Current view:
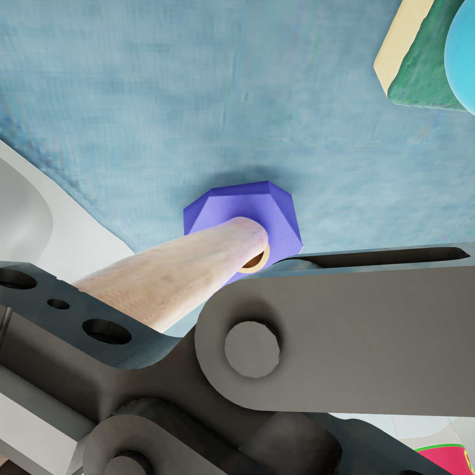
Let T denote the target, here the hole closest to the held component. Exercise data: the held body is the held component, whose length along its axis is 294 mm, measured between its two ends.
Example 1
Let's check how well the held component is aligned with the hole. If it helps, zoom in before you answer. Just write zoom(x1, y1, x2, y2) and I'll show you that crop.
zoom(170, 170, 300, 300)
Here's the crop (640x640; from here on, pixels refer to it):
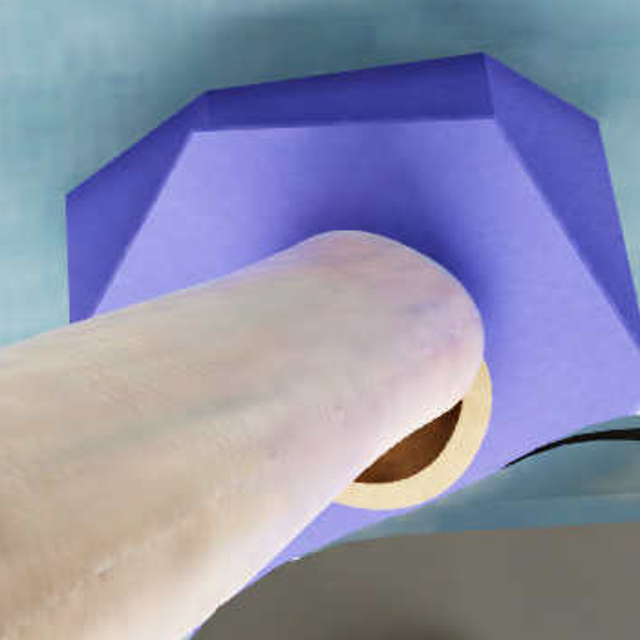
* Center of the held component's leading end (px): (376, 325)
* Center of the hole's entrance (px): (348, 383)
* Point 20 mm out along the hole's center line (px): (331, 368)
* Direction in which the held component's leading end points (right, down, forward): [0.21, -0.11, 0.97]
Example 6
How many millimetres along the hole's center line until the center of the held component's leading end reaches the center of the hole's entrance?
Unclear from nearly end-on: about 0 to 15 mm. A look from the side would settle it.
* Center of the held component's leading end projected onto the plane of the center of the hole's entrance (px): (378, 327)
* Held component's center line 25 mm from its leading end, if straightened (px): (357, 300)
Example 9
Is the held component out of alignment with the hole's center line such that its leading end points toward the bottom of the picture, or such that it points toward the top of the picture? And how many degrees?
13 degrees up
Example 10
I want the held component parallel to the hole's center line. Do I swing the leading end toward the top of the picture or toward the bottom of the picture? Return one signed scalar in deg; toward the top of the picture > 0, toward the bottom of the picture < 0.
-13
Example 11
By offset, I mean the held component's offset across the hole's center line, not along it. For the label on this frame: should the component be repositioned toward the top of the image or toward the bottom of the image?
Bottom
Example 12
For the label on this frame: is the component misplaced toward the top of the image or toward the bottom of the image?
Top
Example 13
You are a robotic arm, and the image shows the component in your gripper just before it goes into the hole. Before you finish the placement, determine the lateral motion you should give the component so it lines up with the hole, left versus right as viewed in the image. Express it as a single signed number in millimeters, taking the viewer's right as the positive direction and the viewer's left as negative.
-3.7 mm
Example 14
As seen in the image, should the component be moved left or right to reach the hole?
Left
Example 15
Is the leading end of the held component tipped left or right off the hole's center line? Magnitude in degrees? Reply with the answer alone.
6 degrees right
